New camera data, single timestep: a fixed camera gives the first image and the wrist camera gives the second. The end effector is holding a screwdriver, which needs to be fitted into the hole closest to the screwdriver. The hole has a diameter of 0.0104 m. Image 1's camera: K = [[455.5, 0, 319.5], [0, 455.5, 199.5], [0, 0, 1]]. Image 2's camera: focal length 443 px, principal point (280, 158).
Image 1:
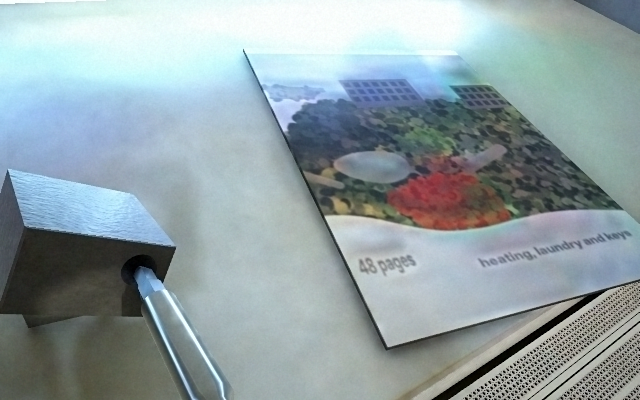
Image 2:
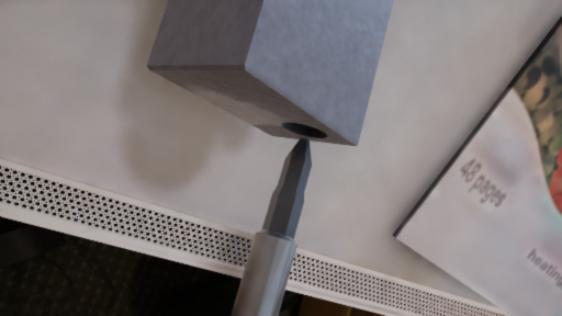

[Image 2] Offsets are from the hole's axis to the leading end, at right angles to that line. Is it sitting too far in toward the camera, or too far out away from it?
Too far in toward the camera

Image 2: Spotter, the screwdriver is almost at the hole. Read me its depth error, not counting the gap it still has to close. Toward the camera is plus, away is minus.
+1.9 mm

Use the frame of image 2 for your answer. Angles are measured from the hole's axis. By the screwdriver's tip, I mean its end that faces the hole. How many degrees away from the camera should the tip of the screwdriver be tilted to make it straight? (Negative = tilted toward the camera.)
-5°

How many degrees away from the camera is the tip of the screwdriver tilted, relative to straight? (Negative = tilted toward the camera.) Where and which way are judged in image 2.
5°
